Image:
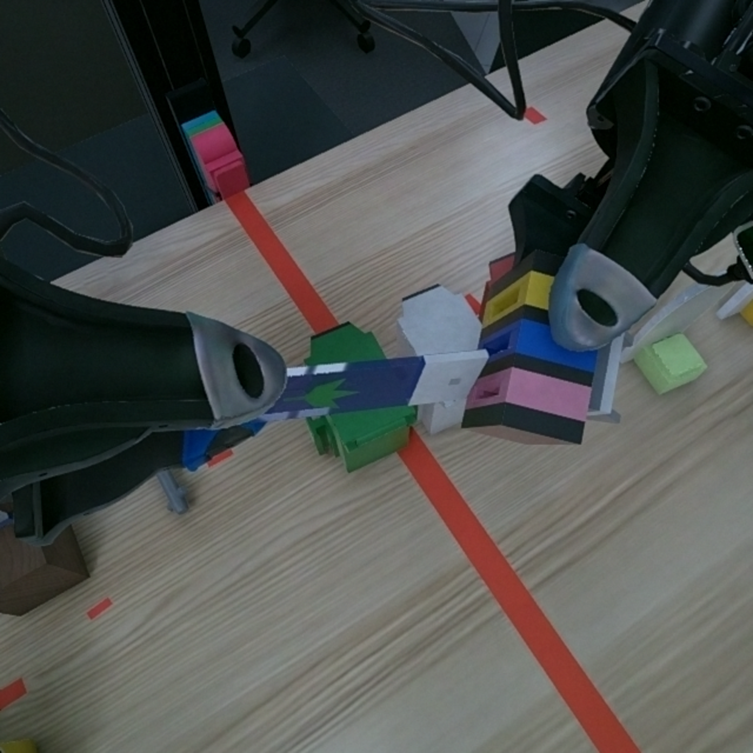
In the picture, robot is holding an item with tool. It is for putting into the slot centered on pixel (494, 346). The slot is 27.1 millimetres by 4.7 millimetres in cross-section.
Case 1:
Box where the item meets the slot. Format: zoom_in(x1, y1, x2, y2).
zoom_in(240, 190, 560, 510)
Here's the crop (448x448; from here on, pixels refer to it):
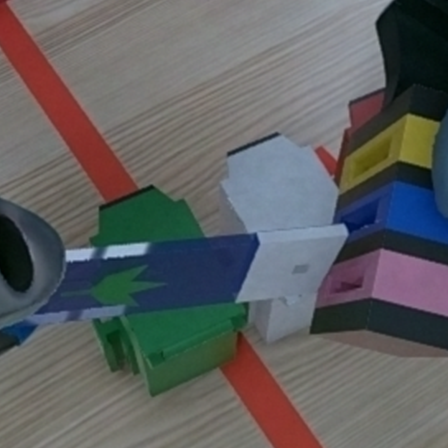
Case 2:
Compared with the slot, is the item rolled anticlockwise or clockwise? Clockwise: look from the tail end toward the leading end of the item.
Anticlockwise
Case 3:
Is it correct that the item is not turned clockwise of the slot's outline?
Yes
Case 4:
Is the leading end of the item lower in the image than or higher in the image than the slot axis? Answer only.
Lower
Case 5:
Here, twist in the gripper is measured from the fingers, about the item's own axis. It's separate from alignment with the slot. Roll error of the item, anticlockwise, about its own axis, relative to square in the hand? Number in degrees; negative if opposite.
14
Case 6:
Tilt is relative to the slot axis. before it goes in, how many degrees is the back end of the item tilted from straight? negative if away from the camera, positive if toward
+11°
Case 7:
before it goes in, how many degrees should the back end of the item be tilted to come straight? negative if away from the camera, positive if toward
-11°
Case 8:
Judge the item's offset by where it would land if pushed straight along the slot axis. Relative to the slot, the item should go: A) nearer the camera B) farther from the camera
B
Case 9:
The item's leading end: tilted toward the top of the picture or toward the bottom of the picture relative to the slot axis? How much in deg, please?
18° up
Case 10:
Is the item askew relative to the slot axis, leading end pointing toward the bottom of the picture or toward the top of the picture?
Up
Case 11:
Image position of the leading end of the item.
[330, 259]
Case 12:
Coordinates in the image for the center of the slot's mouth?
[356, 220]
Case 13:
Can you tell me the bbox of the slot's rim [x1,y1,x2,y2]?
[337, 201, 378, 235]
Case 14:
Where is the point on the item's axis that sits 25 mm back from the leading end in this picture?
[233, 270]
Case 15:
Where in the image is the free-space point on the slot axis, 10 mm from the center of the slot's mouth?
[319, 210]
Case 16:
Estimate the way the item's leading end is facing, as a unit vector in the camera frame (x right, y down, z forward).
[0.96, -0.10, 0.27]
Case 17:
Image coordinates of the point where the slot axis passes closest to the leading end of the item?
[336, 214]
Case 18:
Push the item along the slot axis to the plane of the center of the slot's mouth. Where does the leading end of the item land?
[351, 265]
